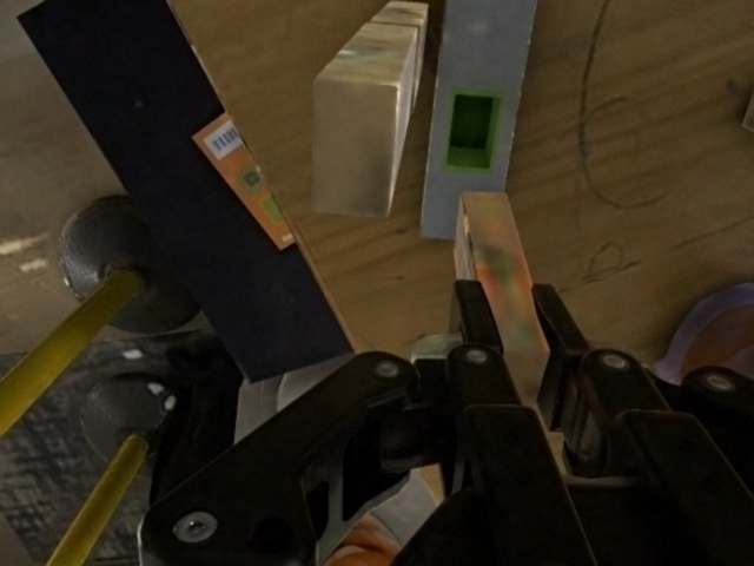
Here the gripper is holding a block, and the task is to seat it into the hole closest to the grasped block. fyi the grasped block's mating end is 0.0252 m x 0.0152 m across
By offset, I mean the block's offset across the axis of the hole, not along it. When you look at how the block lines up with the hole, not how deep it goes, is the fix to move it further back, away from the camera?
No
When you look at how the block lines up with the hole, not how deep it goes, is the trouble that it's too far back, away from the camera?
Yes
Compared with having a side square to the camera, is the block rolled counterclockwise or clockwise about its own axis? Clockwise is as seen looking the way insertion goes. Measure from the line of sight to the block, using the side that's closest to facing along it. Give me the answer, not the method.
clockwise
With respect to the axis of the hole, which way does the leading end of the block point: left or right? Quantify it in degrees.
left, 1 degree
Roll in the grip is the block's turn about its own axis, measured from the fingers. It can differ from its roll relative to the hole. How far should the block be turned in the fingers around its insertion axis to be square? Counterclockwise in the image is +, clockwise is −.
-2°
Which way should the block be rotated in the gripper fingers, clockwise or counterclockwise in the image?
Clockwise
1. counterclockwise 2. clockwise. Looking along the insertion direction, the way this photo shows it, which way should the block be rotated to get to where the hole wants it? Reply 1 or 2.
2
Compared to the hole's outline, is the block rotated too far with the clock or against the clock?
against
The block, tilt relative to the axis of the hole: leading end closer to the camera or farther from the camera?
closer
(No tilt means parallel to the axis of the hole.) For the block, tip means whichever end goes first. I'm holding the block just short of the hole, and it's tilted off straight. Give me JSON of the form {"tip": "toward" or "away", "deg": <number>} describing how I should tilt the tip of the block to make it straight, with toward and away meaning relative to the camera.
{"tip": "away", "deg": 9}
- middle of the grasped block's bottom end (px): (479, 223)
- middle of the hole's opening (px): (472, 132)
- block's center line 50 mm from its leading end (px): (496, 321)
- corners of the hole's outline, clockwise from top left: (455, 93), (500, 97), (489, 169), (446, 165)
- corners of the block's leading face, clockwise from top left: (460, 190), (506, 191), (496, 254), (453, 253)
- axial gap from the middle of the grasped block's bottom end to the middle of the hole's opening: 32 mm
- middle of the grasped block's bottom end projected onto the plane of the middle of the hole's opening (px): (474, 190)
